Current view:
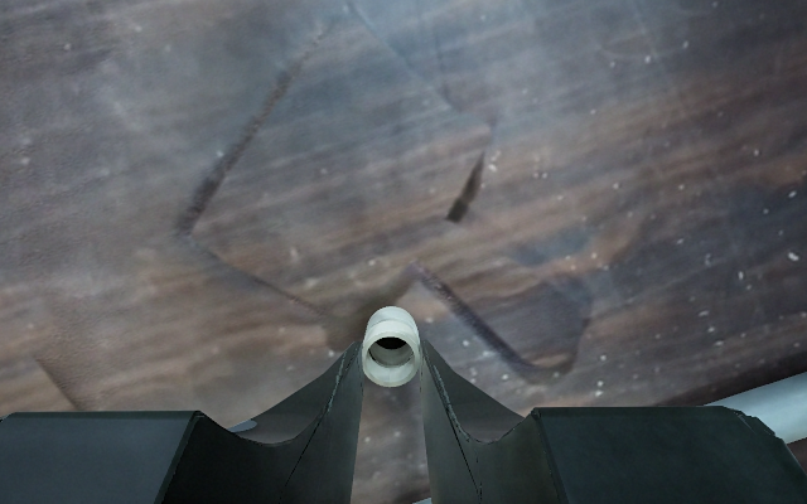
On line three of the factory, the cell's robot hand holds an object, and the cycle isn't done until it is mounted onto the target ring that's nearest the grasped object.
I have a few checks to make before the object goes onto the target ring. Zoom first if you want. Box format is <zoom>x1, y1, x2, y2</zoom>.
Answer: <zoom>340, 280, 470, 410</zoom>
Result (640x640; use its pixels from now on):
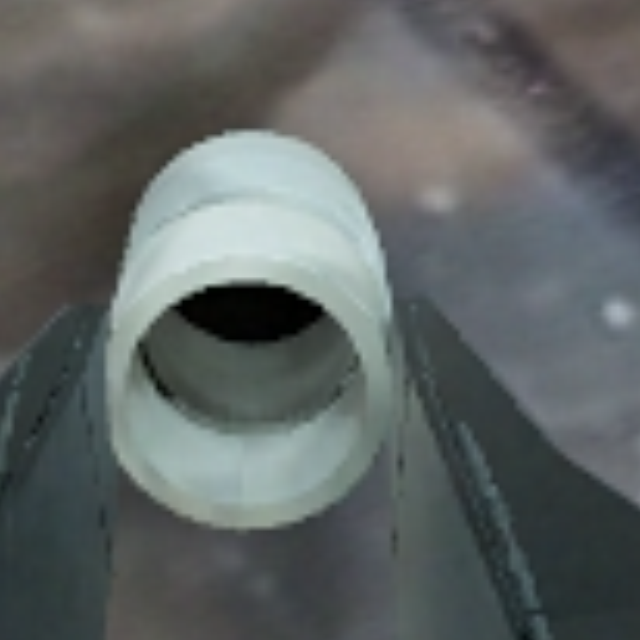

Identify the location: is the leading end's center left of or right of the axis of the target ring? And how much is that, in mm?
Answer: 0 mm

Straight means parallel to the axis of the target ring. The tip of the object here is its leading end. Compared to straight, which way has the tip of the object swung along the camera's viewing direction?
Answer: Toward the camera

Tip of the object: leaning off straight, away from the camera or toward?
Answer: Toward

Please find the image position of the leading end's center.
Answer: (249, 331)

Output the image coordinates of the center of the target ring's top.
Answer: (252, 319)

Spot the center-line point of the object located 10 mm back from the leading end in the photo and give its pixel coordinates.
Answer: (246, 391)

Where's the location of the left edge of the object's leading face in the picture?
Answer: (109, 327)

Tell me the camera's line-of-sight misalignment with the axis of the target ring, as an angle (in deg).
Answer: 20

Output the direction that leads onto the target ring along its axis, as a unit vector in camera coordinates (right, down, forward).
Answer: [-0.02, -0.12, 0.99]

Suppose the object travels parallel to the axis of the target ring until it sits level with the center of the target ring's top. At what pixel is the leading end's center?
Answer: (250, 322)

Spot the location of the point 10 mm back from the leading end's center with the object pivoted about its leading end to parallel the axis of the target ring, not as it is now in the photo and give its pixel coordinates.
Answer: (247, 382)
